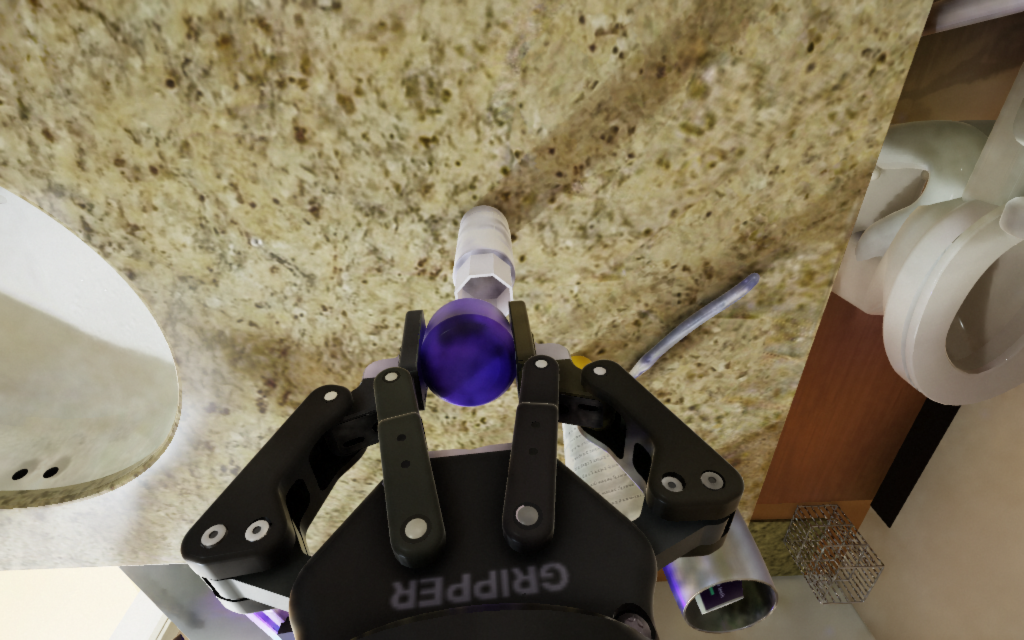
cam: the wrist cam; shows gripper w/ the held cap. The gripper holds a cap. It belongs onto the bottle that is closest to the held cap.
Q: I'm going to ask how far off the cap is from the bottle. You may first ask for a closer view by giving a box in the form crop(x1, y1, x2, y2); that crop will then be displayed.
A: crop(360, 160, 590, 390)
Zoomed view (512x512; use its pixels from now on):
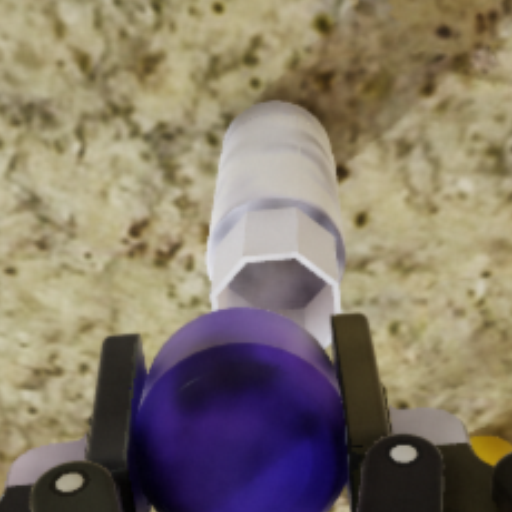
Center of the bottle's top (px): (276, 312)
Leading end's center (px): (242, 398)
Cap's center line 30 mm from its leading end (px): (238, 456)
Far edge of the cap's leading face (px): (239, 487)
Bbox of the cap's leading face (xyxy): [146, 305, 338, 486]
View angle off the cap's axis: 18 deg
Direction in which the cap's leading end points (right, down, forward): [-0.06, -0.28, 0.96]
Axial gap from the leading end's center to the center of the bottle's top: 46.6 mm
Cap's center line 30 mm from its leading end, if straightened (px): (236, 494)
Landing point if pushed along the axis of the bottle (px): (250, 289)
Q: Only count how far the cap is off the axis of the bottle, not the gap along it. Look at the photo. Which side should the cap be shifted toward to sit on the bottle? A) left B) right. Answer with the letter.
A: B
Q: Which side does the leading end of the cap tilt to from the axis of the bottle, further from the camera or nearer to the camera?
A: Further
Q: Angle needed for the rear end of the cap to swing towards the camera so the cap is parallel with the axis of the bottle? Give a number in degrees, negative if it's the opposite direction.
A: -14
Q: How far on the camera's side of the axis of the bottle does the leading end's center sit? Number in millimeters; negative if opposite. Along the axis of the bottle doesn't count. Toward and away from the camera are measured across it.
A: 5.5
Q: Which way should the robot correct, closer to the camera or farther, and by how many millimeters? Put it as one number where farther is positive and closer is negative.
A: +5.5 mm
